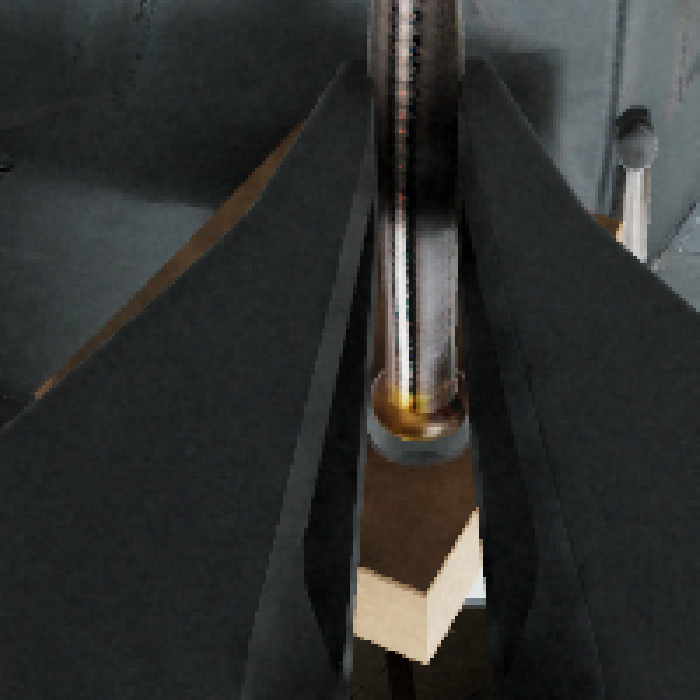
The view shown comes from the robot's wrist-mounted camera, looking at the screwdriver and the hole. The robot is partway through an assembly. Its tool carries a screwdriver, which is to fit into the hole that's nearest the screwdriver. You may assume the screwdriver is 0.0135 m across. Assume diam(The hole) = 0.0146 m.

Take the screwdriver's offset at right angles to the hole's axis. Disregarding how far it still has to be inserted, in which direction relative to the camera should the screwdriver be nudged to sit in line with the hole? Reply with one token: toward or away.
toward
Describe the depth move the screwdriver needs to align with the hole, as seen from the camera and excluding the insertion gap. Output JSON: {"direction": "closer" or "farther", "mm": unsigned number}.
{"direction": "closer", "mm": 1.5}
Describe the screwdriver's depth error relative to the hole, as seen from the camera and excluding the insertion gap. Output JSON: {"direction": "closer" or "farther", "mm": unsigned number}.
{"direction": "farther", "mm": 1.5}
